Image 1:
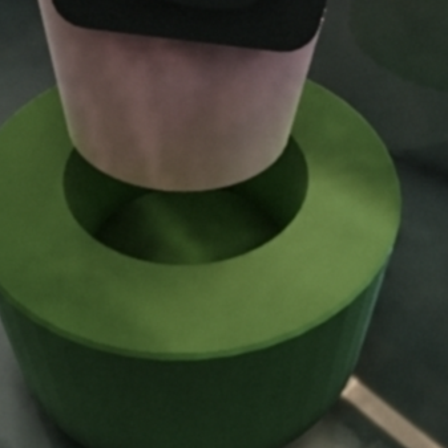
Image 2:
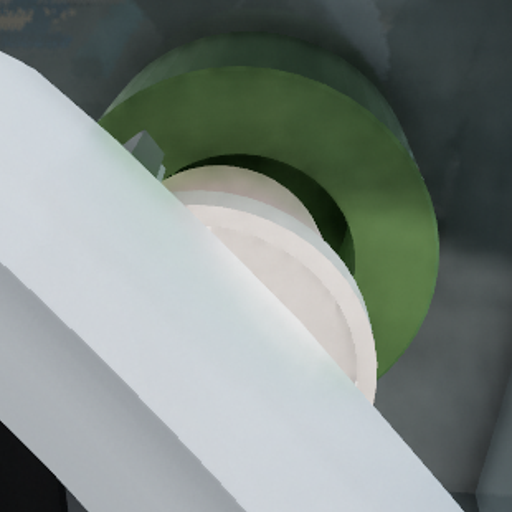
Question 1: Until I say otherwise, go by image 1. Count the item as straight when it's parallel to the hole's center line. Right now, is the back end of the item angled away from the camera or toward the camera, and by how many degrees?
Away from the camera, 3 degrees
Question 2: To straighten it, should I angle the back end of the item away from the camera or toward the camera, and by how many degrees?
Toward the camera, 3 degrees
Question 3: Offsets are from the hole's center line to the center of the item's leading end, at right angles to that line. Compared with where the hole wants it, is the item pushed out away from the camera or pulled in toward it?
Pushed out
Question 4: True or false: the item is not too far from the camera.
False
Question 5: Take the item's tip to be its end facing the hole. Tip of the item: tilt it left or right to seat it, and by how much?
Right by 3°
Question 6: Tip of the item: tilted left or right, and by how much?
Left by 3°
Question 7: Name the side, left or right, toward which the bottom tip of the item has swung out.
left
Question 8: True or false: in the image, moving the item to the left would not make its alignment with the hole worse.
False
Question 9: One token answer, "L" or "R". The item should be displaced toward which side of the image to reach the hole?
R
